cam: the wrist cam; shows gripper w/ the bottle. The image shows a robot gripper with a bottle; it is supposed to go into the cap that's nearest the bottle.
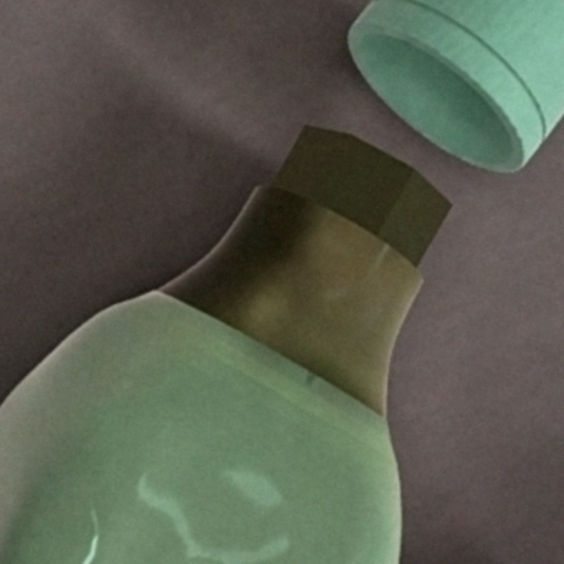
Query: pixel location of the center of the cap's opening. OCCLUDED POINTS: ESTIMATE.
[433, 101]

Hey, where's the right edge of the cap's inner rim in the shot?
[509, 161]

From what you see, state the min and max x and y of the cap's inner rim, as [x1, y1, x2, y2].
[358, 33, 513, 164]

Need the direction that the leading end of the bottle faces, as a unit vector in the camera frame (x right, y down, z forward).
[0.49, -0.87, -0.08]

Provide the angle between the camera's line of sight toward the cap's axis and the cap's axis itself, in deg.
71°

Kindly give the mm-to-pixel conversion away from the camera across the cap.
2.5

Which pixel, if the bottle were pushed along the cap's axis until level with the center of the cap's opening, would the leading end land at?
[425, 109]

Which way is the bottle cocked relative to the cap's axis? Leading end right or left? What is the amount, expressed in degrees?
left, 9°

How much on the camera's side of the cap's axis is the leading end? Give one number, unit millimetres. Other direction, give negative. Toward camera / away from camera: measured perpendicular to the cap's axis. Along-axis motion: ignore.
-5

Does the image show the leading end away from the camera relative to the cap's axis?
yes

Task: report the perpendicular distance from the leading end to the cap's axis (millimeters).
5 mm
